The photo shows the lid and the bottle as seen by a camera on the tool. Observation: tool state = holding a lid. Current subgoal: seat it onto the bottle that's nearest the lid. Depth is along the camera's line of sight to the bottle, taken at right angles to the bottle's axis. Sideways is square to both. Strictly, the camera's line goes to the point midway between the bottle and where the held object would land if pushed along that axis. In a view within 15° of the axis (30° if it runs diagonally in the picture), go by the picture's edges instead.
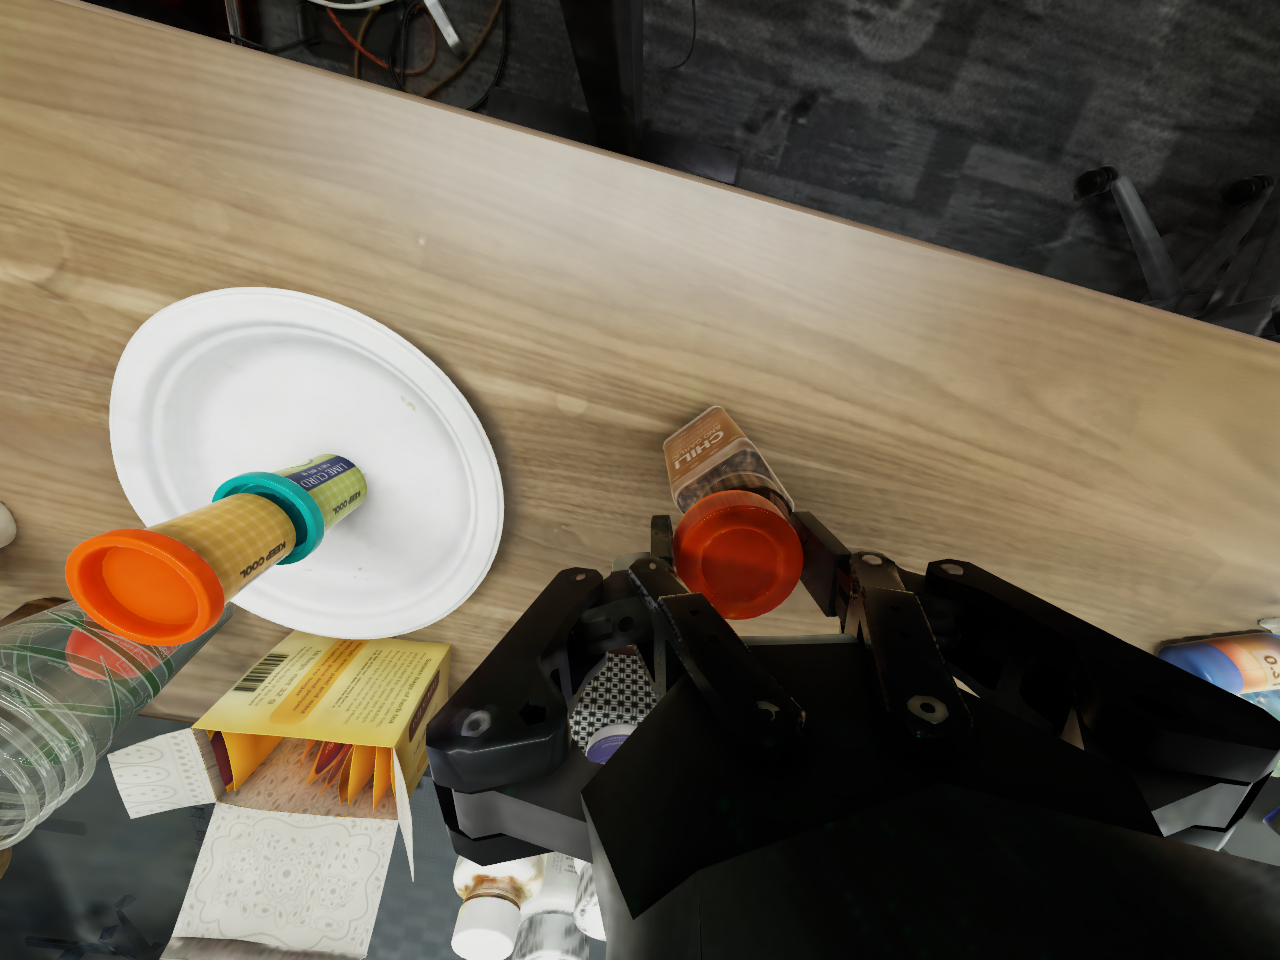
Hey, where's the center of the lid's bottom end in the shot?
[731, 545]
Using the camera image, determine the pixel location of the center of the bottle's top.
[746, 528]
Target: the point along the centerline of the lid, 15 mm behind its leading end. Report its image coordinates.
[739, 564]
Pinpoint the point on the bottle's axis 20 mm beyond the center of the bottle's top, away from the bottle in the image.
[760, 554]
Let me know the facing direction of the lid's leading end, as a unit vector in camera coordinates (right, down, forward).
[0.02, -0.27, 0.96]
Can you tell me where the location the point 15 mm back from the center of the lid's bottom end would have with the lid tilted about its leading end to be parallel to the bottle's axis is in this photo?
[739, 567]
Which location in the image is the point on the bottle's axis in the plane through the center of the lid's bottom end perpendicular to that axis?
[751, 538]
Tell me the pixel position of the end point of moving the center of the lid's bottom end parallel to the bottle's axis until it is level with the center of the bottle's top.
[726, 535]
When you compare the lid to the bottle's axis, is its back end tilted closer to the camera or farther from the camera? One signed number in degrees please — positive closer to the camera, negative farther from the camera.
5.7
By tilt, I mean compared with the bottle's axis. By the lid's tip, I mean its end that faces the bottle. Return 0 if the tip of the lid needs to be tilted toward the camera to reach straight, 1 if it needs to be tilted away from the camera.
0
